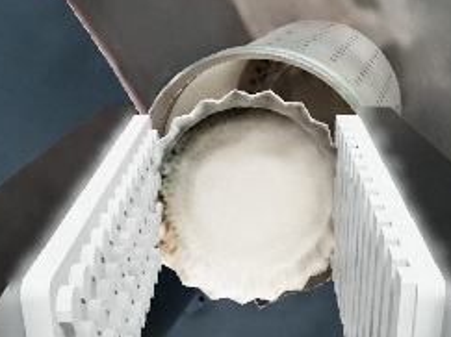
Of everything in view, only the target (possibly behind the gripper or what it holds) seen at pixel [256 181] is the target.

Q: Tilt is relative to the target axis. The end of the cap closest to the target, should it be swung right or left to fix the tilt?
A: It should be swung right.
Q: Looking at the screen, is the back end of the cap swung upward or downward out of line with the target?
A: upward
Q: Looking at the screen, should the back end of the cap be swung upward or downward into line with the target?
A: downward
